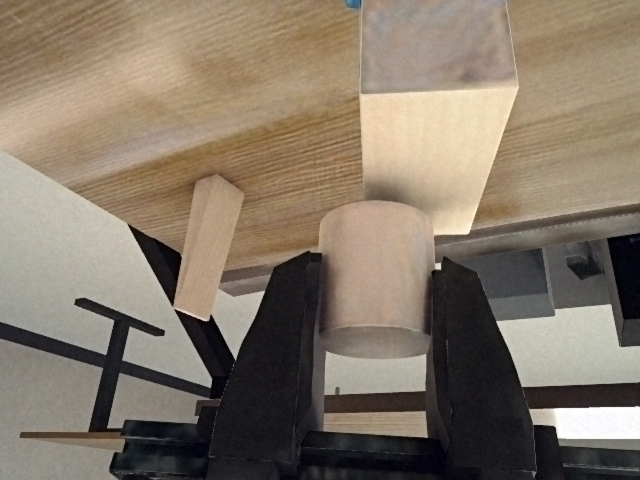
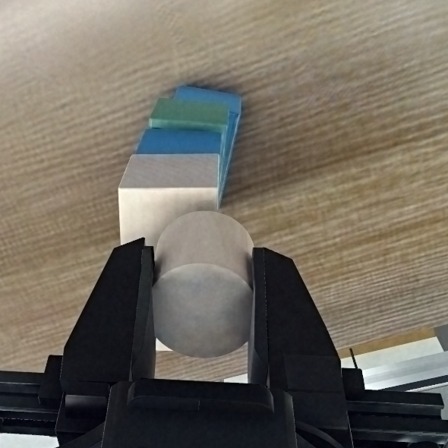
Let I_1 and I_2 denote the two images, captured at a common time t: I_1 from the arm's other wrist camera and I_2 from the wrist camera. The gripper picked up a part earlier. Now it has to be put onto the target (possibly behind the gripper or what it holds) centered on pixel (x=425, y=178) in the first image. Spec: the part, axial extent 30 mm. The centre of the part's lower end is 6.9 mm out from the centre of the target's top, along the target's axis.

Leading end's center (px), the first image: [375, 228]
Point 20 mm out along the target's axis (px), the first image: [427, 255]
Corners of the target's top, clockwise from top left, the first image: [358, 92], [520, 88], [469, 236], [364, 235]
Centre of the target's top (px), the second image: [167, 276]
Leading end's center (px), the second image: [205, 254]
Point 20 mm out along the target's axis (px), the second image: [162, 312]
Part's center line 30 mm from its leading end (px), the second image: [201, 313]
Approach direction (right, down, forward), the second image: [0.11, -0.47, 0.87]
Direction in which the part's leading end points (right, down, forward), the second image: [0.12, -0.47, 0.87]
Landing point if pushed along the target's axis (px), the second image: [205, 243]
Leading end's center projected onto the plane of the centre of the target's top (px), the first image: [376, 204]
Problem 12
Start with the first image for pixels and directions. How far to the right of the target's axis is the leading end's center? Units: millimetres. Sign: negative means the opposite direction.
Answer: -12.0
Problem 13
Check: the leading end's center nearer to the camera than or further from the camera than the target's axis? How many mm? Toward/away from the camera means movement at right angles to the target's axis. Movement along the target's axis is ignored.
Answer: Further, 11.6 mm
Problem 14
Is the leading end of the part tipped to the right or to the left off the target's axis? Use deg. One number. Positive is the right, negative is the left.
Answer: -0.3
